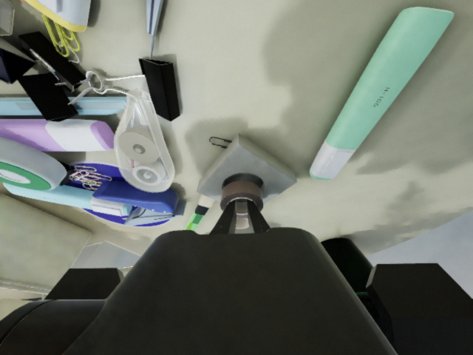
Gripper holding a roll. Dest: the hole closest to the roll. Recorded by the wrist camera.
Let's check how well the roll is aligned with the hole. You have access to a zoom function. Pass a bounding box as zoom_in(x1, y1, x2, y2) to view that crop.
zoom_in(200, 140, 300, 240)
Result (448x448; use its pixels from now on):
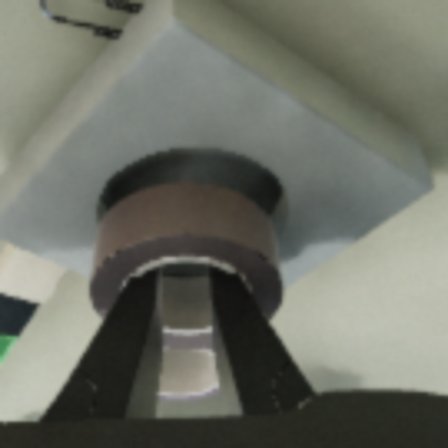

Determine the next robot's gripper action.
Shift the roll 2 mm right and 8 mm closer to the camera. Then guide it straight in.
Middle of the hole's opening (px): (192, 217)
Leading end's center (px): (185, 245)
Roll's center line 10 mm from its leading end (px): (185, 280)
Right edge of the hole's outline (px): (289, 214)
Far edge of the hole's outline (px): (194, 275)
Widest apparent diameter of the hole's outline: 193 px
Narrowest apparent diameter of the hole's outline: 127 px
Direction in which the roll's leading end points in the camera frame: [0.02, -0.69, 0.73]
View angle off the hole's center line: 48 deg
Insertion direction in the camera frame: [0.00, -0.70, 0.72]
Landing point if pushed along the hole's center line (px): (185, 240)
